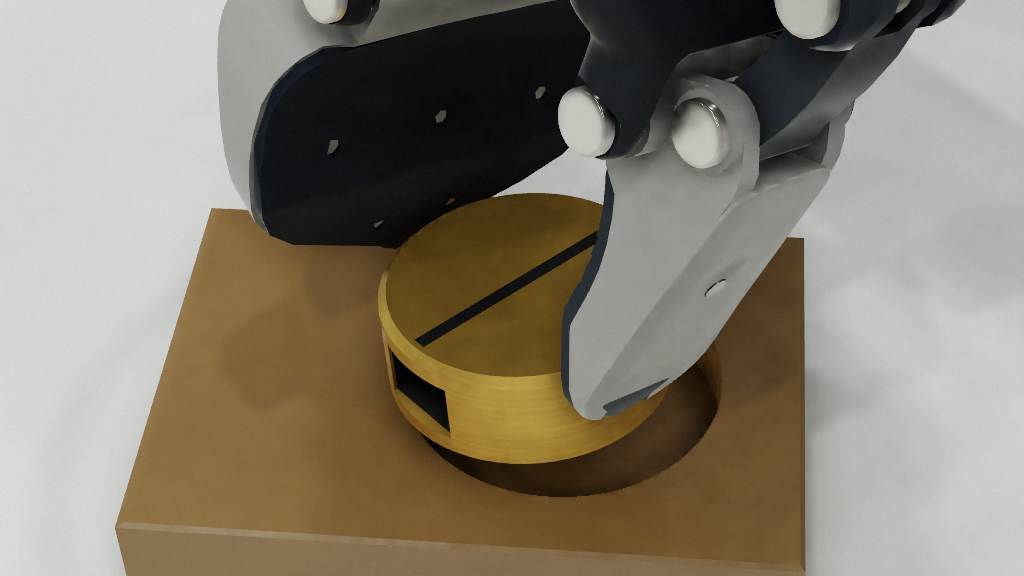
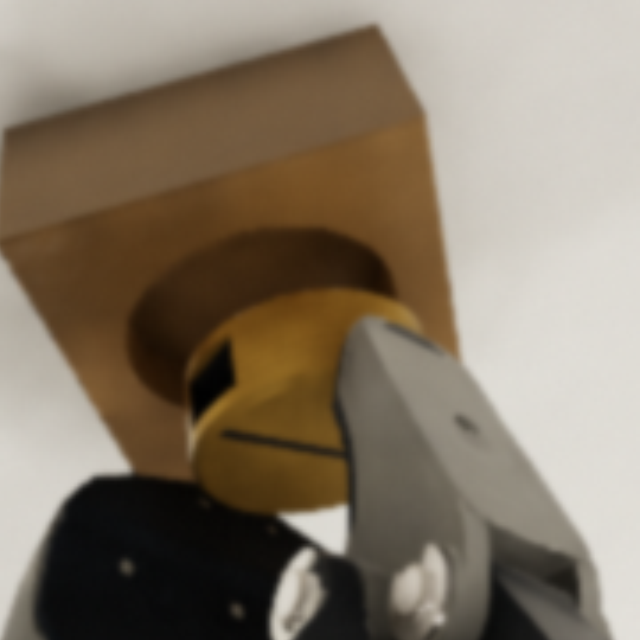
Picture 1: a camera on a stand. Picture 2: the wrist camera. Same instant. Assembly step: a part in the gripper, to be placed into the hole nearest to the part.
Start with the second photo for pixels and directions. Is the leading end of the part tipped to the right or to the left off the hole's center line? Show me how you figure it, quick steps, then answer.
Leading end at (306, 362)
10 mm back along its center line: (317, 416)
If it were straight, that would be at (319, 413)
The difference has a component of 2.9 px to the left
At about 6.41 px/mm, that's 2.9 / 6.41 = 0.5 mm
Its rear end leans asin(0.5 / 10) = 3° that way, so its leading end points to the right
Final answer: Right
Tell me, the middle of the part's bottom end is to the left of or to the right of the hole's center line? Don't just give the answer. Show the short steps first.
Leading end at (306, 362), hole at (266, 327)
Gap along the axis ≈ 6.4 mm
Pushed straight in, it lands at (298, 332)
Its miss has a component of 30.4 px to the right
Scale that way ≈ 5.95 px/mm
Offset = 30.4 / 5.95 = 5.1 mm
Final answer: Right
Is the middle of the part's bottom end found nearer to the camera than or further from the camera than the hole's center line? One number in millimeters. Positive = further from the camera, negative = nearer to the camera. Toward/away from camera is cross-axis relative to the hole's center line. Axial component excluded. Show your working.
The second photo: leading end at (306, 362), hole at (266, 327)
The first photo: leading end at (532, 366), hole at (562, 373)
Let g be the gap along the axis, d the offset away from the second photo's camera, and s the offset to the right in the second photo
s ≈ 5.1 mm
In the second photo it looks 7.1 mm out along the axis: 0.77 g + 0.64 d - 0.01 s = 7.1
In the first photo it looks -4.2 mm across the axis (right is positive): -0.99 d - 0.14 s = -4.2
Solving: g = 6.4 mm, d = 3.5 mm
Final answer: 3.5
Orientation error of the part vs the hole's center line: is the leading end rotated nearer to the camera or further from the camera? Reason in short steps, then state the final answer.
If it were straight, the part would be seen about 53° from end-on
It's seen about 56° from end-on
Its rear end leans 56 - 53 = 3° further from the camera, so its leading end points nearer to the camera
Final answer: Nearer
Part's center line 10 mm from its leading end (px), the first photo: (527, 313)
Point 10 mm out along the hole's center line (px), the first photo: (562, 324)
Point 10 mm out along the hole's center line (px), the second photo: (277, 375)
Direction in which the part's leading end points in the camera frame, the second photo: [-0.21, -0.63, 0.75]
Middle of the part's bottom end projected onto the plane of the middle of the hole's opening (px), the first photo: (532, 397)
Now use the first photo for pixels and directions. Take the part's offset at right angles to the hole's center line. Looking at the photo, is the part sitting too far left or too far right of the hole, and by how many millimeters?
Too far left, 4.3 mm
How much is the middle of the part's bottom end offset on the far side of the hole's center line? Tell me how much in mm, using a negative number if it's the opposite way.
-4.5
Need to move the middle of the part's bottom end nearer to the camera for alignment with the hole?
No
